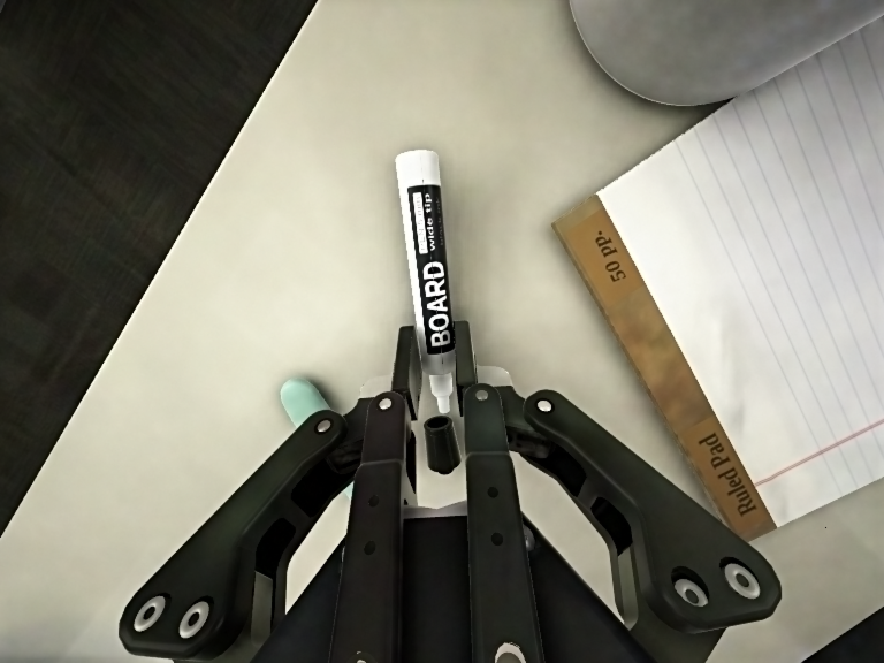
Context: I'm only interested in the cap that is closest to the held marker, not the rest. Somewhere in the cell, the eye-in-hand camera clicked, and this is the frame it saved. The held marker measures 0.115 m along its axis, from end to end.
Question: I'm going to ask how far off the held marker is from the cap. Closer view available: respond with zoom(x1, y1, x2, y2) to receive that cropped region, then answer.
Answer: zoom(370, 340, 490, 460)
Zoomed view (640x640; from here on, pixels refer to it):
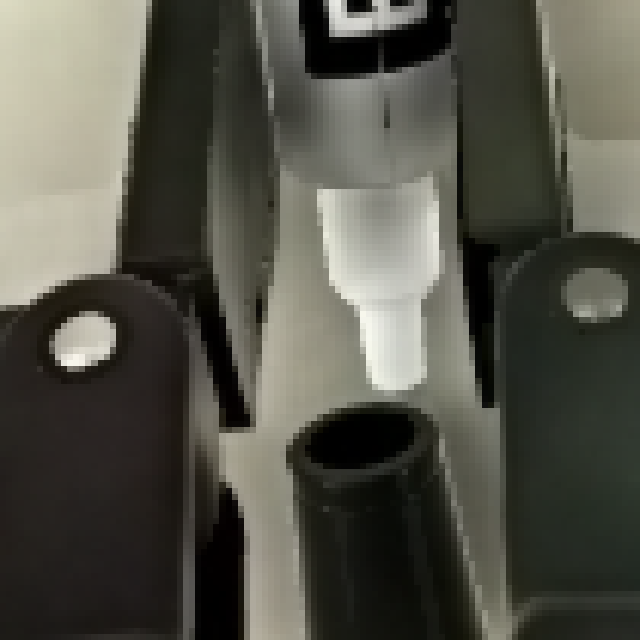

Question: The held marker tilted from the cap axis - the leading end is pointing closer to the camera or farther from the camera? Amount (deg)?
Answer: 5° farther

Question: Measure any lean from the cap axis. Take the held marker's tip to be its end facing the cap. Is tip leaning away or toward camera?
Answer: away

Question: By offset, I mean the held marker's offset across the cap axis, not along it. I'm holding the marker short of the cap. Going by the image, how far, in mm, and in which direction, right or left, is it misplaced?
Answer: 4.3 mm, right

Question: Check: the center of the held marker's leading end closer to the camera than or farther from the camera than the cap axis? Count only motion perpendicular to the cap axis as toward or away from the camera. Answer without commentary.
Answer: Closer
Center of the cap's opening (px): [361, 439]
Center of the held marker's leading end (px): [397, 385]
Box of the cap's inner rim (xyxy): [306, 411, 416, 470]
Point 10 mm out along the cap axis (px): [345, 346]
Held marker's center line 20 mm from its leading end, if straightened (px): [365, 188]
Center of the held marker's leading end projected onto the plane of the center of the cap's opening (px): [408, 449]
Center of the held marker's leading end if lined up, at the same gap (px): [350, 376]
